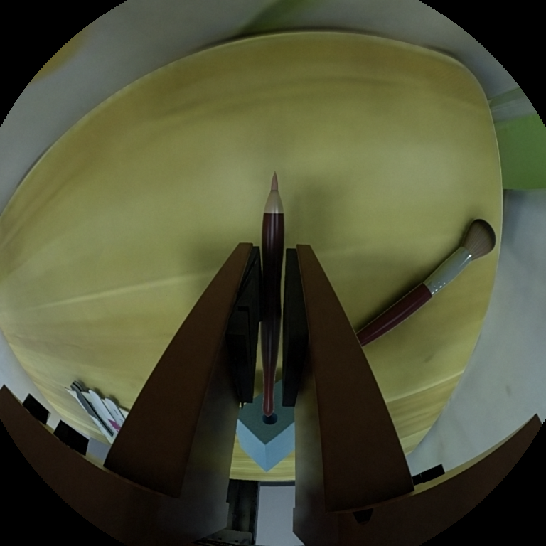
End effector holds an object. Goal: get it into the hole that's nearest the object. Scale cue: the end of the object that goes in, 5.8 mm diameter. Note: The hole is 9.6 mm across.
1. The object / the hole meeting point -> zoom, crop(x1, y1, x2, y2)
crop(210, 370, 310, 470)
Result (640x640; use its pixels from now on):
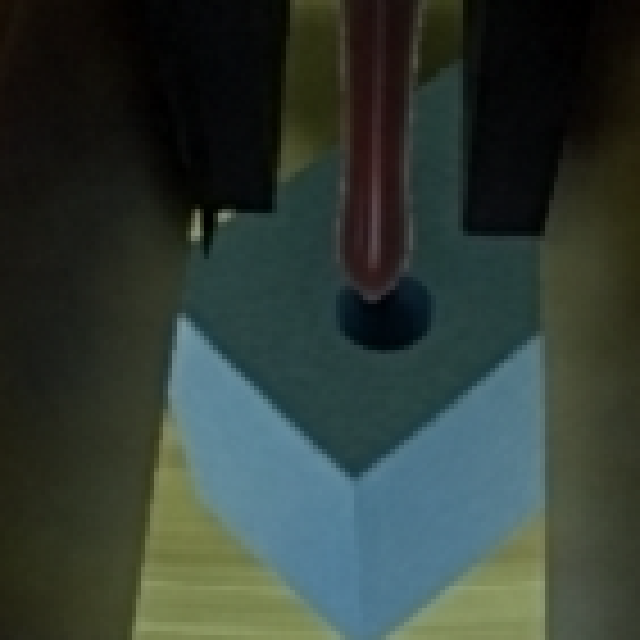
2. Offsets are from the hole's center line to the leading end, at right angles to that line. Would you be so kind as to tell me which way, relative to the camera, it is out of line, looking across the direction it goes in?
Toward the camera
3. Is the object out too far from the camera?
No
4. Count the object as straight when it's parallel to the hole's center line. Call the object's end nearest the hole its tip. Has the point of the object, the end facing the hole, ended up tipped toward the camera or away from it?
Toward the camera
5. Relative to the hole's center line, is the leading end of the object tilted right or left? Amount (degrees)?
1° left
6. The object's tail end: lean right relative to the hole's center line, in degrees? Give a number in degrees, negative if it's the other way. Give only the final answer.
1
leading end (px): (372, 298)
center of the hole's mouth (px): (384, 310)
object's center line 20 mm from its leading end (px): (376, 152)
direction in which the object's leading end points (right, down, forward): [-0.03, 0.95, 0.31]
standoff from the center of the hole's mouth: 17.8 mm
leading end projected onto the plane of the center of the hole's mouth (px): (373, 389)
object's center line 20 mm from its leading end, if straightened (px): (370, 163)
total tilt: 3°
